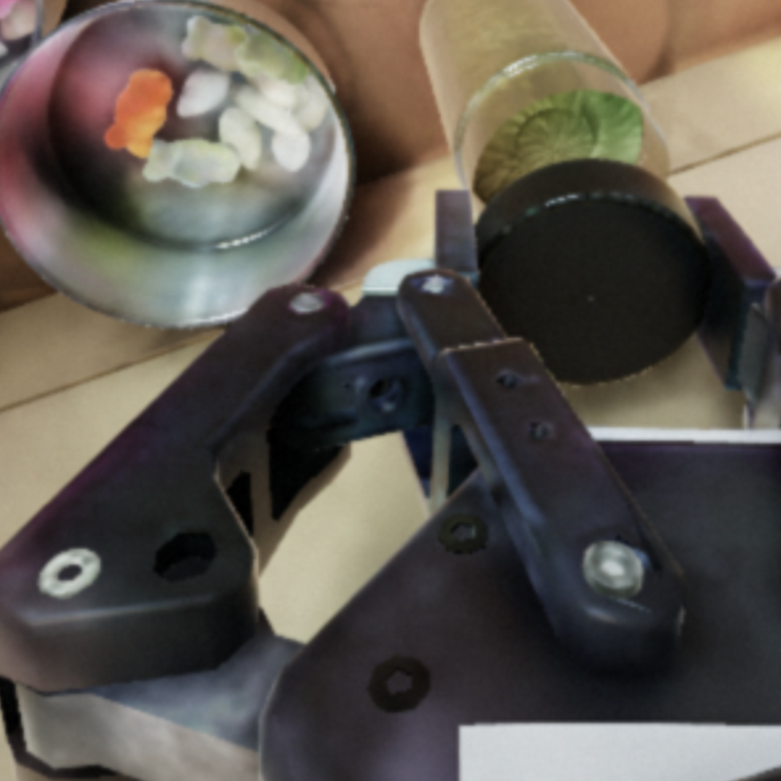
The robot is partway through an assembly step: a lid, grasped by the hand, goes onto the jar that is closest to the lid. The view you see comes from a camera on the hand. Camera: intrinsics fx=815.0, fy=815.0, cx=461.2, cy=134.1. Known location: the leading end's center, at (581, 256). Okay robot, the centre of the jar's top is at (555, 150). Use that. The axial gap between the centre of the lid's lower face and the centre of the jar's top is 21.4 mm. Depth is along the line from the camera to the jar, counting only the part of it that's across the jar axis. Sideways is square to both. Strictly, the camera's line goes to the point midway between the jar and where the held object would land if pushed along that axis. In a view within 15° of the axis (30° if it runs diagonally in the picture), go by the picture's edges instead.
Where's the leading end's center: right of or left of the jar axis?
left
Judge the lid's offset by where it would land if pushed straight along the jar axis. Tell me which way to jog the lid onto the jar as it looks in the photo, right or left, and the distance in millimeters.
Right, 4.8 millimeters
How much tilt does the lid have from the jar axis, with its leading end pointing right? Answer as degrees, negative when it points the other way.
7
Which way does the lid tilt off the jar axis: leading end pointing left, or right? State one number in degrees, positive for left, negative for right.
-7
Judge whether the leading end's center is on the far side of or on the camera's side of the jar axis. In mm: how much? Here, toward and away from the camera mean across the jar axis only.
11.0 mm to the far side
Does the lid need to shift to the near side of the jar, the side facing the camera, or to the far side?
near
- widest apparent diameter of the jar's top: 177 px
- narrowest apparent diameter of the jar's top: 148 px
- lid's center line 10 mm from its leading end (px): (589, 289)
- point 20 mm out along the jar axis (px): (581, 201)
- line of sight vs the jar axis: 33°
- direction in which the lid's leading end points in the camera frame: [-0.02, -0.48, 0.88]
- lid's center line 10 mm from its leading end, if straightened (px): (595, 288)
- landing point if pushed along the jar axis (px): (554, 198)
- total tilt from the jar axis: 7°
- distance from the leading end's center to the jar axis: 12.0 mm
